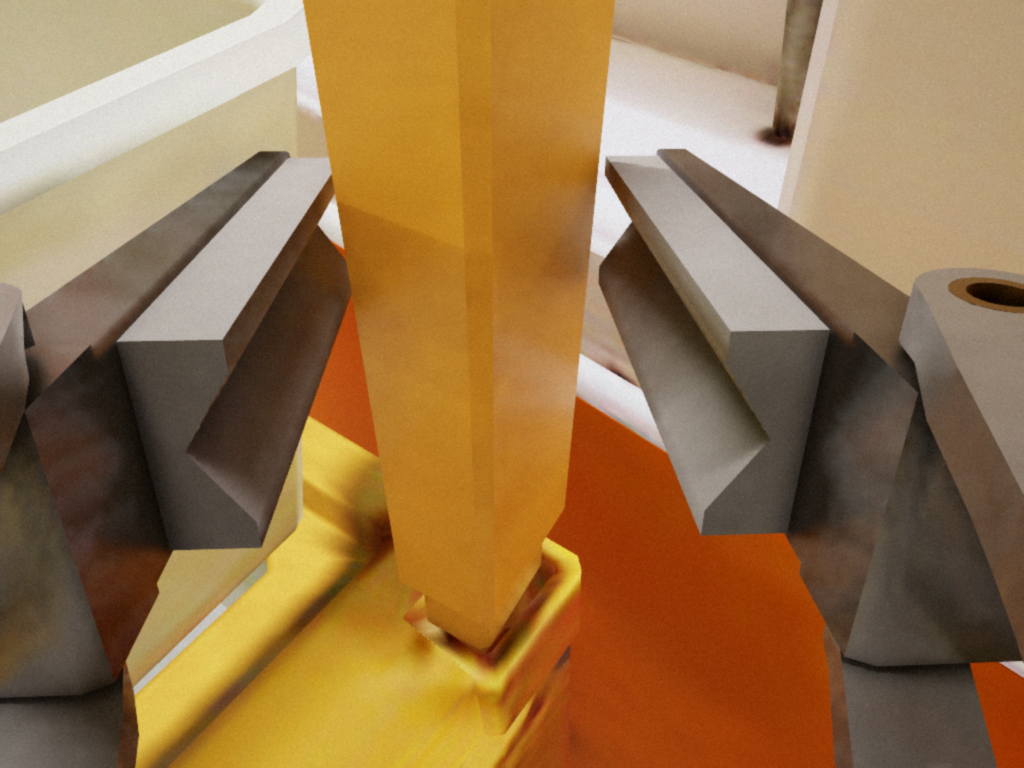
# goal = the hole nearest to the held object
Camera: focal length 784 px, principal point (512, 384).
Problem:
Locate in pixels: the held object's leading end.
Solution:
(485, 587)
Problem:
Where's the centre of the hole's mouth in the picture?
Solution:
(493, 590)
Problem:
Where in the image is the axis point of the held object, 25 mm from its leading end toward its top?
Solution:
(483, 520)
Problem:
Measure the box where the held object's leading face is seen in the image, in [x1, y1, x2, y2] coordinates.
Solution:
[421, 529, 544, 653]
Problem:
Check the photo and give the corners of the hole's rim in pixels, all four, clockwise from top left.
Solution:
(499, 529), (560, 566), (486, 659), (423, 615)
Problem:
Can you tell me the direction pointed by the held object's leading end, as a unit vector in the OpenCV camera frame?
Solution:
[-0.01, 0.71, 0.71]
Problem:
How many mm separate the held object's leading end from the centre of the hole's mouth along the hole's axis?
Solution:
1.0 mm
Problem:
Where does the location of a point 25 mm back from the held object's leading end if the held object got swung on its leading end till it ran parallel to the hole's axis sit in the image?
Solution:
(476, 520)
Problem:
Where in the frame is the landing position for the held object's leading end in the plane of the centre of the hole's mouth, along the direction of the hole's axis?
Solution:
(485, 589)
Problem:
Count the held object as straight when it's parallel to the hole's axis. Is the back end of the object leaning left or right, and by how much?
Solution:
Right, 3°
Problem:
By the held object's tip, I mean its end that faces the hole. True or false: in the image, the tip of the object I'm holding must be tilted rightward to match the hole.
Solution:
True
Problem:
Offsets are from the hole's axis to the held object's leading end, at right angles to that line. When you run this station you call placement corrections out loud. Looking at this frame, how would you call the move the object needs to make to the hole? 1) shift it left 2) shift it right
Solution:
2
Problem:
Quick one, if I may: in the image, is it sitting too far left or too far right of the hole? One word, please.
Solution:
left
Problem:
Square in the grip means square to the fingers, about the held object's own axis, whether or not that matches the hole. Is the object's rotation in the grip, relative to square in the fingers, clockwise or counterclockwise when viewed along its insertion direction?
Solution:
Clockwise
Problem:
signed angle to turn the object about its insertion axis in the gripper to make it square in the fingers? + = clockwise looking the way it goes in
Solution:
-32°
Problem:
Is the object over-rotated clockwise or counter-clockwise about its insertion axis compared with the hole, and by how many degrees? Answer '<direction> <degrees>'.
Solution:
counter-clockwise 7
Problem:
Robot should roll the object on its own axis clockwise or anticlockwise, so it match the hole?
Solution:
clockwise
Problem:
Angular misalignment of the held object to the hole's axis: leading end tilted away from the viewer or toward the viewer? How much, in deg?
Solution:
1 deg away
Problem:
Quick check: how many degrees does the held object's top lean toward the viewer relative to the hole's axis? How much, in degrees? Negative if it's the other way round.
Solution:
+1
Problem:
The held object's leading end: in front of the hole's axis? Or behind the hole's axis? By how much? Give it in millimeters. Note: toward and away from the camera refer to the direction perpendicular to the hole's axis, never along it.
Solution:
0.4 mm behind
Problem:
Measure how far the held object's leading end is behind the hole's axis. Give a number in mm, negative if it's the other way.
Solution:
+0.4
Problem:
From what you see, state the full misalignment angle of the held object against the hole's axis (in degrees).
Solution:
3
